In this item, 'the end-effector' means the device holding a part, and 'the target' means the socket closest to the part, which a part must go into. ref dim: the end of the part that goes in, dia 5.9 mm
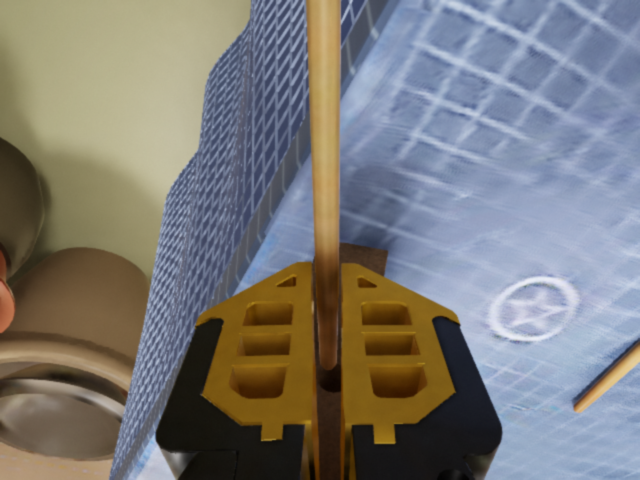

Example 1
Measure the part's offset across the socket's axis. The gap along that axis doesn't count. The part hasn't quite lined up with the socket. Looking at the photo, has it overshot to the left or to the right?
It has overshot to the left.

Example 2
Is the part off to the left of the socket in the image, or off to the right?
It's off to the left.

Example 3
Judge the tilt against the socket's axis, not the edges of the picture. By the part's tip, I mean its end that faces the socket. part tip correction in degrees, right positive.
-5.0

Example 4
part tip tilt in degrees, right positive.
5.0

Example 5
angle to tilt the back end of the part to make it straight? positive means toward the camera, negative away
+8.9°

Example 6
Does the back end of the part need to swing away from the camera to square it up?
No
